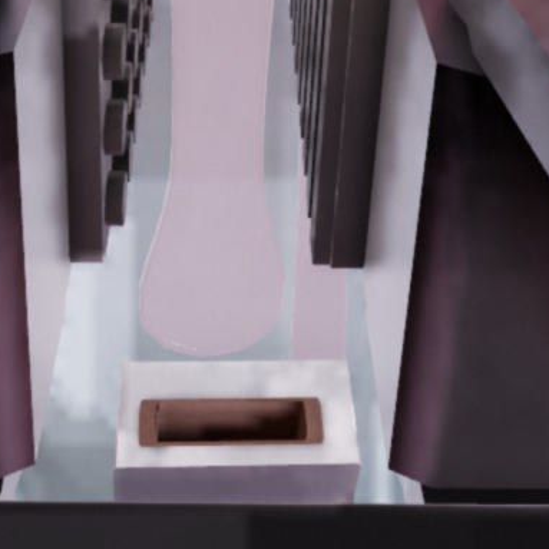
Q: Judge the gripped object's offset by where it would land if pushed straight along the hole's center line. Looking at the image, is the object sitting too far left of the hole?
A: Yes
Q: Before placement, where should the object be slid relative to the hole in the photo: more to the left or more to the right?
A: It should be slid more to the right.
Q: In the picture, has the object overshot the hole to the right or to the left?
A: It has overshot to the left.
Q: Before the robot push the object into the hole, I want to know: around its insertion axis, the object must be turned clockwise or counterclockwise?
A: Clockwise
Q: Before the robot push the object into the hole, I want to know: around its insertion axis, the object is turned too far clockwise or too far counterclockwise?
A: Too far counterclockwise
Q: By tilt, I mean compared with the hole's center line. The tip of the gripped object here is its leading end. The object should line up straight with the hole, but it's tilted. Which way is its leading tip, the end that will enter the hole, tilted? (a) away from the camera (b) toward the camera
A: a
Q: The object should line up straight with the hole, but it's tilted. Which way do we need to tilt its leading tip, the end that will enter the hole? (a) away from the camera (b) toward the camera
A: b
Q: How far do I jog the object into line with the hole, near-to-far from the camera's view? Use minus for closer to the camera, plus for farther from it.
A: +7.6 mm
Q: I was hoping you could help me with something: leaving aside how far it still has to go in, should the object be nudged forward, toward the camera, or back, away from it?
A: back
